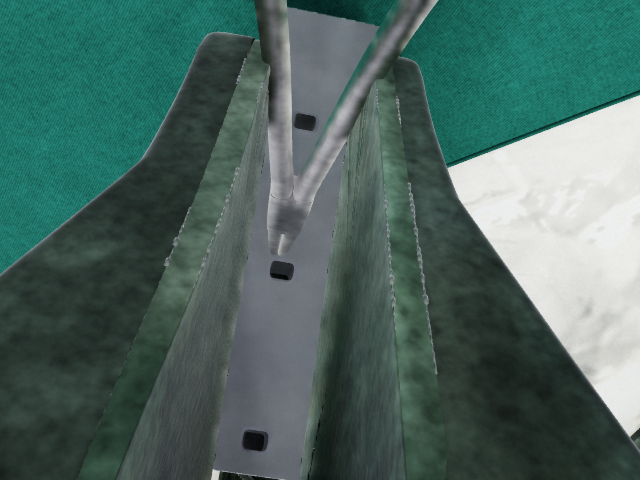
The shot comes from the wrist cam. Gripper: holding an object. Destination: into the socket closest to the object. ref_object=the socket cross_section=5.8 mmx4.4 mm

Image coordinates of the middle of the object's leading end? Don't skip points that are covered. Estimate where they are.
[277, 251]
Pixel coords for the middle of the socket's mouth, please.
[281, 270]
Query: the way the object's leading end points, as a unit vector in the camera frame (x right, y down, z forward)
[-0.12, 0.28, 0.95]
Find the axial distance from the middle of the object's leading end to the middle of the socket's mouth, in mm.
27.1
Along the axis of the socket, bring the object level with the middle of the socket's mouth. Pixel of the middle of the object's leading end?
[267, 282]
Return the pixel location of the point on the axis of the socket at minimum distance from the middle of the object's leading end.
[295, 238]
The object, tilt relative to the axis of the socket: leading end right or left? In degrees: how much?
1.6° right
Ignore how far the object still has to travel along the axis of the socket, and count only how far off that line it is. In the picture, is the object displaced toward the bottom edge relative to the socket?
Yes
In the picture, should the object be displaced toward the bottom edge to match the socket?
No
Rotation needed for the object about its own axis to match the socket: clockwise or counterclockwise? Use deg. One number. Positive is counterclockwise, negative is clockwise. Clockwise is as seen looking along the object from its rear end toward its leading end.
-0.3
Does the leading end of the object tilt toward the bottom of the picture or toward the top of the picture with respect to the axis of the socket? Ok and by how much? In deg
0.3° up
